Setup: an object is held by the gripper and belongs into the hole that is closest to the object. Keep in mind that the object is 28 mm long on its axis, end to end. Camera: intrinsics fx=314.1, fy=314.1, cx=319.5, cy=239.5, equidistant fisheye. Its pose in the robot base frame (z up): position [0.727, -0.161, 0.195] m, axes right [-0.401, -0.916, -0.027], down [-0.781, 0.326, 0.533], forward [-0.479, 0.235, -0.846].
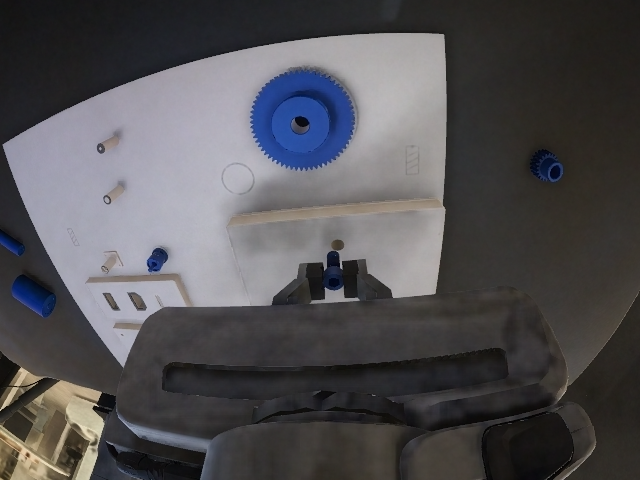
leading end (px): (333, 255)
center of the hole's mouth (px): (337, 245)
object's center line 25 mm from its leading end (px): (332, 279)
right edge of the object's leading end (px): (339, 255)
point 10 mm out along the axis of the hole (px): (338, 253)
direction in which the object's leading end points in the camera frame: [0.04, -0.54, 0.84]
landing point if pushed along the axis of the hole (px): (333, 247)
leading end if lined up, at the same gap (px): (338, 253)

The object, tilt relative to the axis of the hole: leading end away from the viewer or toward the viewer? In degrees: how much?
0°

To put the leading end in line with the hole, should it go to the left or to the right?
right

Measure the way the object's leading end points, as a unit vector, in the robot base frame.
[0.00, -0.01, -1.00]

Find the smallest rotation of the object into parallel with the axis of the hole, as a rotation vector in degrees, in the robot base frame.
[1, 0, 0]

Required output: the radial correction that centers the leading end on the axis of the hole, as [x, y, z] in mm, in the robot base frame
[0.3, -3.6, 0.0]
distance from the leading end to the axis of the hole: 3.6 mm
